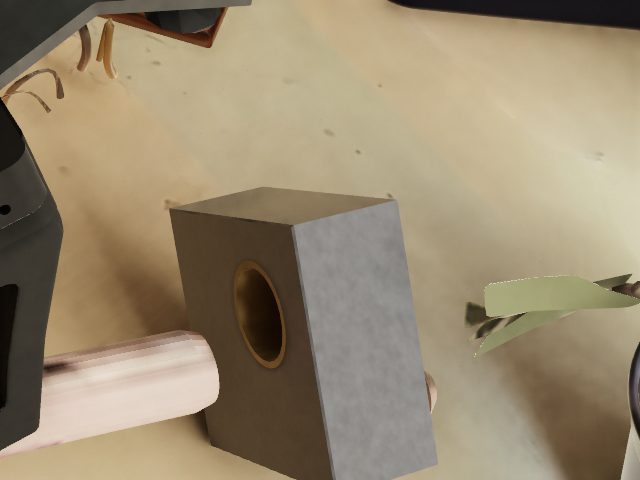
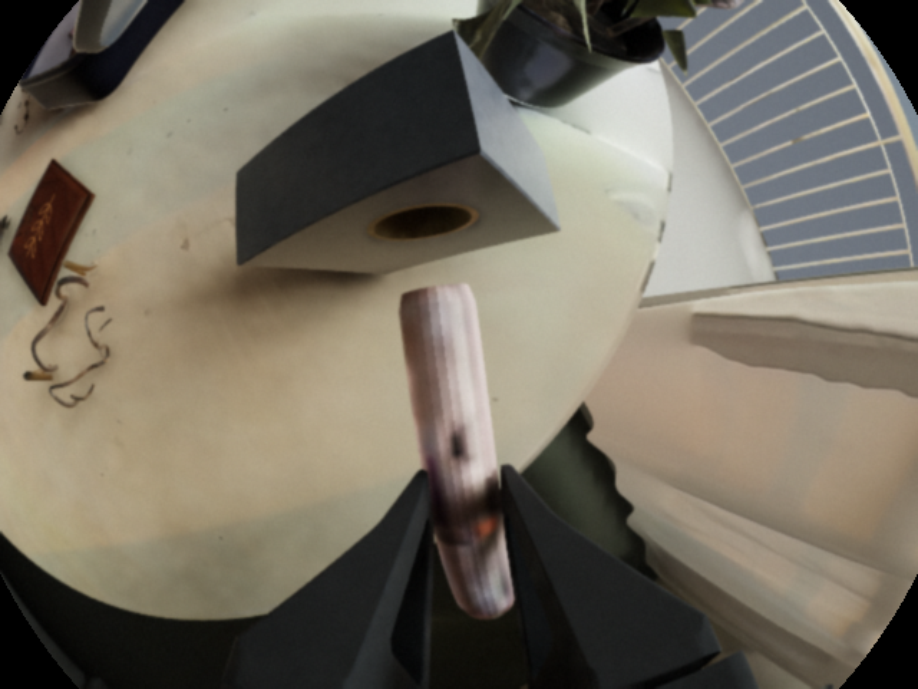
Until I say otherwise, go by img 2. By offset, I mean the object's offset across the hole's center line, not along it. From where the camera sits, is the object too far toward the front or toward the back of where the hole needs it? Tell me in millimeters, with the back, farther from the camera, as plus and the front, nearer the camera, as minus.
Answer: +13.2 mm
